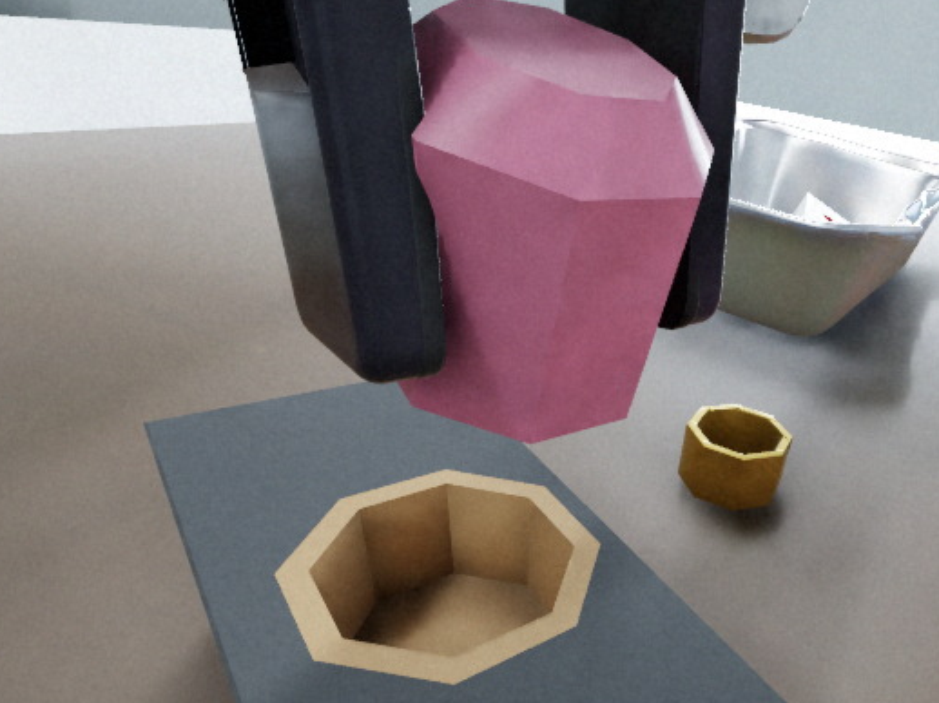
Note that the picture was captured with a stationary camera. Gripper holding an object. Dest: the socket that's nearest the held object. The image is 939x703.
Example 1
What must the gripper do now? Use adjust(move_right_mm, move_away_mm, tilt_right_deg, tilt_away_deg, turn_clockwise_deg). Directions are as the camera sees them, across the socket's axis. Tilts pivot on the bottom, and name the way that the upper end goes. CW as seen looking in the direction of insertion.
adjust(-8.6, -4.7, -6, 13, 0)
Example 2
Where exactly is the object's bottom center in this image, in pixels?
(516, 348)
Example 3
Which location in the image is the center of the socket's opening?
(449, 557)
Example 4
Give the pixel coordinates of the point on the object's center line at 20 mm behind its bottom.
(543, 171)
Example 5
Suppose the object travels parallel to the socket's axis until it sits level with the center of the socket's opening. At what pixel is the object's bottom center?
(516, 529)
